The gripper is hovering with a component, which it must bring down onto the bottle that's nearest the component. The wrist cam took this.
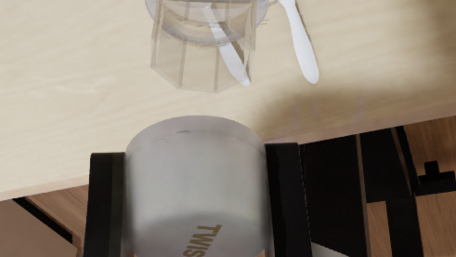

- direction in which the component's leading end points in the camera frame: [-0.03, -0.82, 0.58]

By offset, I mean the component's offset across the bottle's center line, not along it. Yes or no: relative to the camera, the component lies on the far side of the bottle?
Yes

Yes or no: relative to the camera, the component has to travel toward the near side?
Yes
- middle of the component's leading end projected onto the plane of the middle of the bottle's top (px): [202, 73]
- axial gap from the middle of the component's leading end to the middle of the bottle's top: 25 mm

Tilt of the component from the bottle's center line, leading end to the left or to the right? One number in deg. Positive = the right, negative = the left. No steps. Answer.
-6

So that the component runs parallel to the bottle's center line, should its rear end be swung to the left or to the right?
left
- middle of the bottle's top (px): [201, 59]
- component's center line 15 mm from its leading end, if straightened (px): [190, 217]
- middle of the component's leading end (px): [195, 158]
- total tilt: 6 degrees
